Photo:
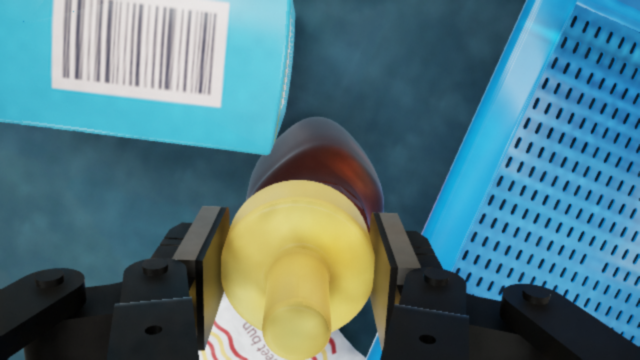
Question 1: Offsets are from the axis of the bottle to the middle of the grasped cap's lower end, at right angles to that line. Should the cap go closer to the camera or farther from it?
Farther
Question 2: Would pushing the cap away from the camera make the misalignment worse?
No
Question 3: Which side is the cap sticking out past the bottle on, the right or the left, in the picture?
left
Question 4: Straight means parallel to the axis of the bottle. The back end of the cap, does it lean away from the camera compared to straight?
Yes
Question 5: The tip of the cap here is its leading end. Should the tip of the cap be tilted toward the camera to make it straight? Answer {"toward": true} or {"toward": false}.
{"toward": false}
